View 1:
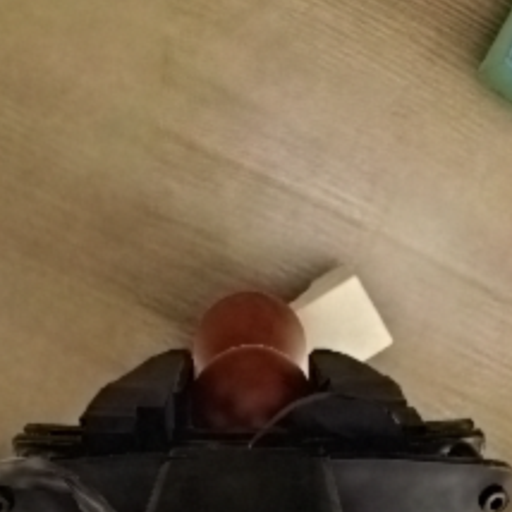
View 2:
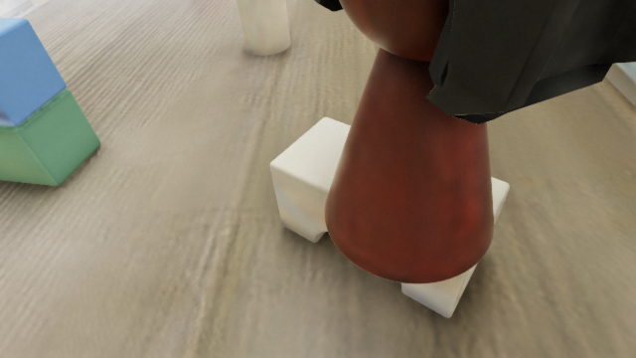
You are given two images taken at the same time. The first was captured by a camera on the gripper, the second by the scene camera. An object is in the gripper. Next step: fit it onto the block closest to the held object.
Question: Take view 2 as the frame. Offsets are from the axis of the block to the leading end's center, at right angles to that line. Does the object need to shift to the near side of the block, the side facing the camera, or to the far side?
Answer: far
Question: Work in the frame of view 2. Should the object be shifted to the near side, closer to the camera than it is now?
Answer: No
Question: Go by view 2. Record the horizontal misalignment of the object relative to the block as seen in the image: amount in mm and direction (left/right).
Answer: 7 mm right
